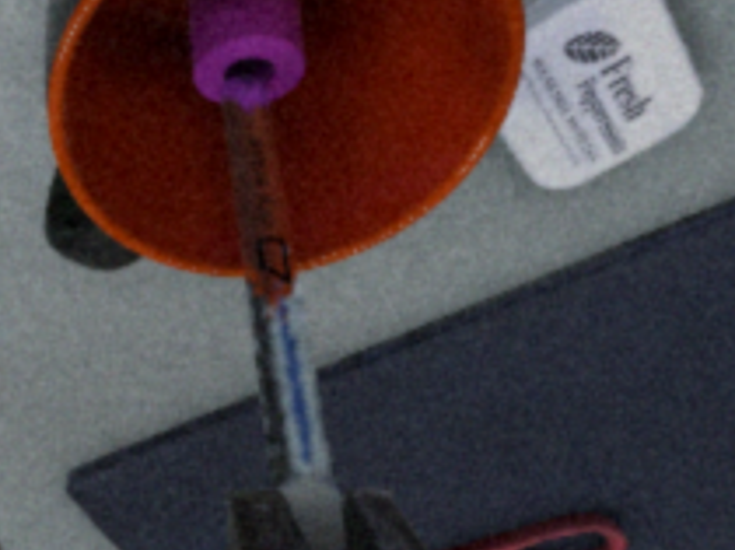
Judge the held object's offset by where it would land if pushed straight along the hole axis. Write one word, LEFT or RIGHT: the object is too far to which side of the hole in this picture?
LEFT
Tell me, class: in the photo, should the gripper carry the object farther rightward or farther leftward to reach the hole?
It should carry it farther rightward.
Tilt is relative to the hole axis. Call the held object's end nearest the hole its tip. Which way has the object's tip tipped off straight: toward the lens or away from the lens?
Away from the lens, by 14°.
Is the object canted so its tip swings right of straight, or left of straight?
Left
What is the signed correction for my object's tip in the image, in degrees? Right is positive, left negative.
2°
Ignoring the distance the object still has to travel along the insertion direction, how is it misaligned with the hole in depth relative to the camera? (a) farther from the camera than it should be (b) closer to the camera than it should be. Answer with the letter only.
a
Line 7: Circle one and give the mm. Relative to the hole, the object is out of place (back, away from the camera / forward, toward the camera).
Back, away from the camera, 2.3 mm
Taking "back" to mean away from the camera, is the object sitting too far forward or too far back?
too far back
